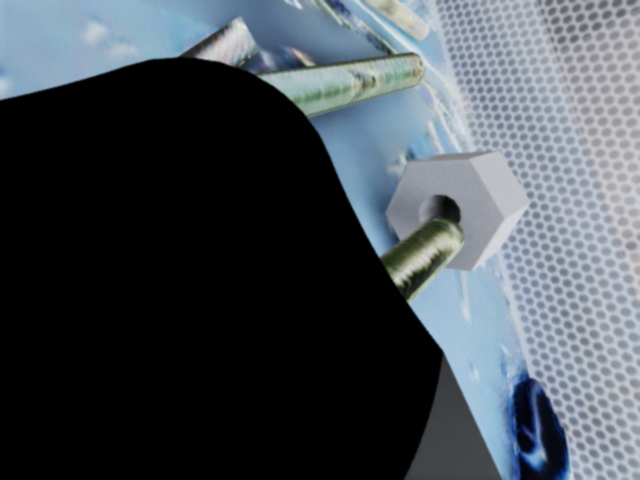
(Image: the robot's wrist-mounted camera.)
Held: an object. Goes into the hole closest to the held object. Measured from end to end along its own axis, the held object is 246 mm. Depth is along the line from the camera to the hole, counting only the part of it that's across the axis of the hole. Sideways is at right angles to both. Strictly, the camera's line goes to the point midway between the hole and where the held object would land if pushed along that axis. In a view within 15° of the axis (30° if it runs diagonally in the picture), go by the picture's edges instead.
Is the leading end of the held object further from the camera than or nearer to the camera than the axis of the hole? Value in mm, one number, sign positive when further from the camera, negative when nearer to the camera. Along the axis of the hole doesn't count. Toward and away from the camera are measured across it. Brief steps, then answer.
Leading end at [442, 236], hole at [438, 215]
Gap along the axis ≈ 26.9 mm
Pushed straight in, it lands at [460, 226]
Its miss has a component of 14.1 px nearer to the camera
Scale that way ≈ 1.5 px/mm
Offset = 14.1 / 1.5 = 9.4 mm
Final answer: -9.4
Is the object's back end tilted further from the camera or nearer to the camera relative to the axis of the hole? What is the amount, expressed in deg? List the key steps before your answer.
If it were straight, the object would be seen about 28° from end-on
It's seen about 28° from end-on
Its back end leans 28 - 28 = 0°
Final answer: 0°
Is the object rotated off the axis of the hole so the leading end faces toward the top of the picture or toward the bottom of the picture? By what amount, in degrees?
up, 6°
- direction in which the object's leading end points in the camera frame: [0.58, -0.33, 0.75]
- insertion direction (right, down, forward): [0.64, -0.24, 0.73]
